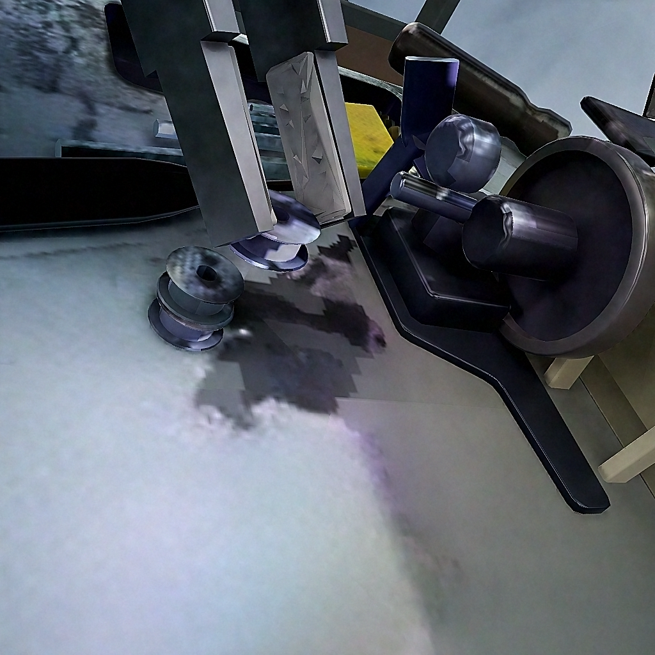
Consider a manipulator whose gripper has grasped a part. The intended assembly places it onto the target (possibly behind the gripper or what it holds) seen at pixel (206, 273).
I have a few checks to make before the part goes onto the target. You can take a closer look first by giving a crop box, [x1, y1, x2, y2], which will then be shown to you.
[140, 190, 400, 450]
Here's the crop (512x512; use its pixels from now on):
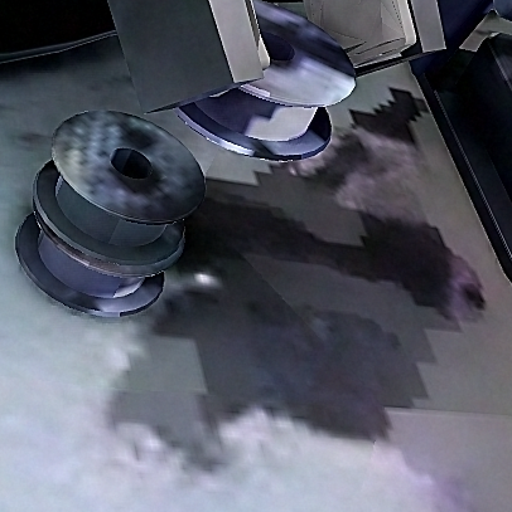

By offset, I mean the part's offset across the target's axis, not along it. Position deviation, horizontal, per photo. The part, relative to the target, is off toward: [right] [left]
Right

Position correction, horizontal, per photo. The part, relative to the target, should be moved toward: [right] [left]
Left

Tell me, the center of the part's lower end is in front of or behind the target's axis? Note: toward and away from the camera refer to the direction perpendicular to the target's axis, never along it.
in front

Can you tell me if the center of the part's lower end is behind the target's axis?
no

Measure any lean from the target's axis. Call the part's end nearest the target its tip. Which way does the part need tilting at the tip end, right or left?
Left

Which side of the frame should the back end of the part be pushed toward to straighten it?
Right

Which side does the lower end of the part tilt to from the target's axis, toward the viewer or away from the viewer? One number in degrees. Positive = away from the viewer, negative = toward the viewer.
-3.3

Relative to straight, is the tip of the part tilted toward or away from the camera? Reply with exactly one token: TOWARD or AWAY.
TOWARD

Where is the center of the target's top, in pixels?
(131, 163)

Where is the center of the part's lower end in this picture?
(246, 106)

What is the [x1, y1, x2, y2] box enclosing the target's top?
[51, 108, 207, 221]

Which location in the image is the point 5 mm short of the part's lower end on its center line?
(259, 73)

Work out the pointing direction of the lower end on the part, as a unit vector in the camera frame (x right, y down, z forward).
[-0.37, 0.74, 0.56]

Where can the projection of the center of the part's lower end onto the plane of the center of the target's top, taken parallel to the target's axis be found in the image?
(178, 237)
